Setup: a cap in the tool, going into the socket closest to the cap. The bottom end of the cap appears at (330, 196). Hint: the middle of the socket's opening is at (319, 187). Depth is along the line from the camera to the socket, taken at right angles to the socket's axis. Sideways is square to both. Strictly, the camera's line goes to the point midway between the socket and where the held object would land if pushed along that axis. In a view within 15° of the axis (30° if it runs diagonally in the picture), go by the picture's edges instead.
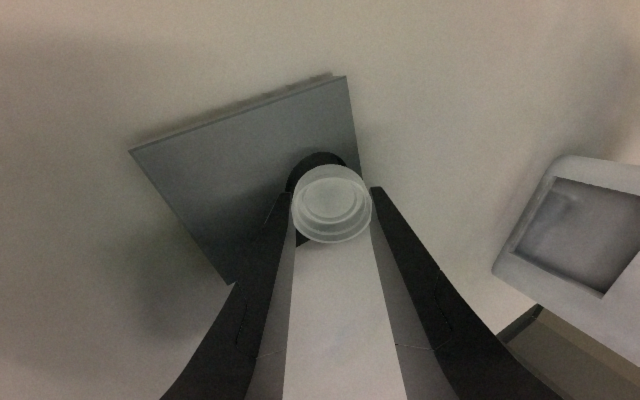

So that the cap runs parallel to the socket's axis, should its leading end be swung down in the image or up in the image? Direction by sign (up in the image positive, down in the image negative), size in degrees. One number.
-24

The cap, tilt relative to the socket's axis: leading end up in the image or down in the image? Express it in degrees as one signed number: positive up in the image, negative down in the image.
24

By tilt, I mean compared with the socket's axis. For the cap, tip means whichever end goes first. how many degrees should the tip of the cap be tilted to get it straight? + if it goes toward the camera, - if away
+15°
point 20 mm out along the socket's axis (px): (344, 206)
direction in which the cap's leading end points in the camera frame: [-0.02, -0.56, 0.83]
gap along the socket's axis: 10 mm
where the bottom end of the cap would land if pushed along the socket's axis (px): (318, 187)
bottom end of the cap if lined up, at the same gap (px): (331, 196)
